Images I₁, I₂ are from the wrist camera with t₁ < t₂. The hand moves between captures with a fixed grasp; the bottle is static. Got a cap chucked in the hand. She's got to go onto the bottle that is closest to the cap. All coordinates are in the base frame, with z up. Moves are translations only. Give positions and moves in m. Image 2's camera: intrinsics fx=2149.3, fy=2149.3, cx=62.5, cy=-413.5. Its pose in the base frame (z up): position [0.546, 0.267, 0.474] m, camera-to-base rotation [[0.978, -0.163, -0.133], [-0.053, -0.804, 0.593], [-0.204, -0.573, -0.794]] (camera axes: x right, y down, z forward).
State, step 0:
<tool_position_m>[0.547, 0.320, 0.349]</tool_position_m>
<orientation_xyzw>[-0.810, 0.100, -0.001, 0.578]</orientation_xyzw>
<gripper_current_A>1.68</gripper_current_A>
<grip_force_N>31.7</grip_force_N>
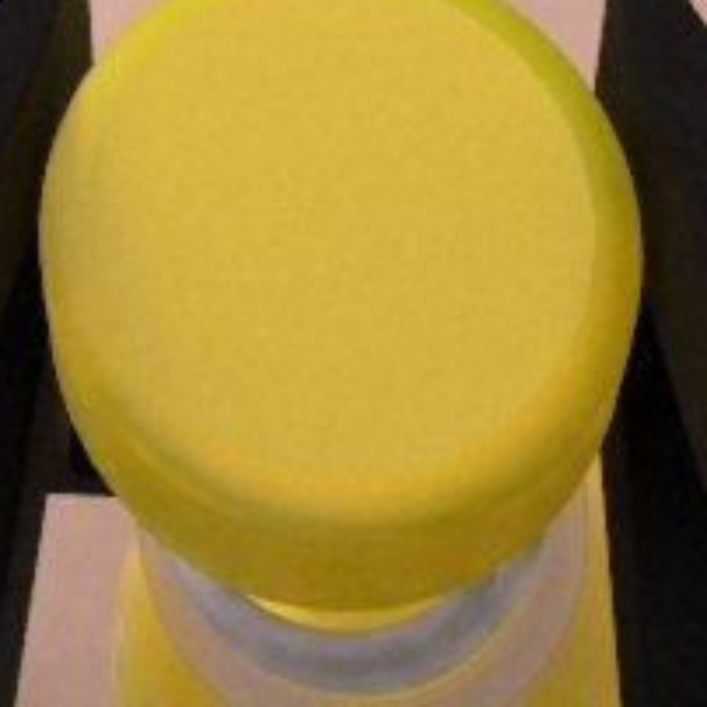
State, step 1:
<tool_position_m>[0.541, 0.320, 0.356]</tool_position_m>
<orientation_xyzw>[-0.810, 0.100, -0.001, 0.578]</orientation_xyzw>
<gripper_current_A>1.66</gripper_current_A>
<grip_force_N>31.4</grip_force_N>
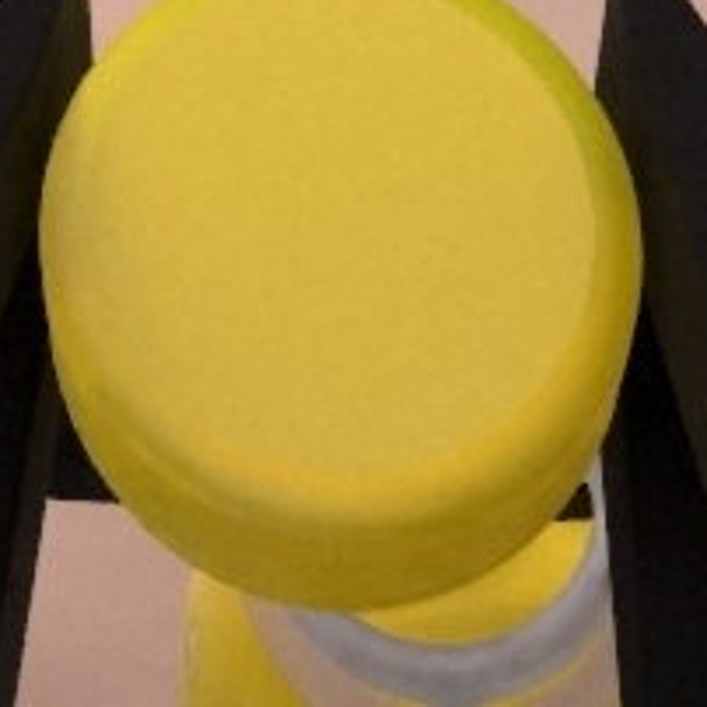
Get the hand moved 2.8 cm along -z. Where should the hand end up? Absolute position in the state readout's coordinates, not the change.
[0.541, 0.320, 0.328]

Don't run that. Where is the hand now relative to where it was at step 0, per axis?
[-0.006, 0.000, 0.007]
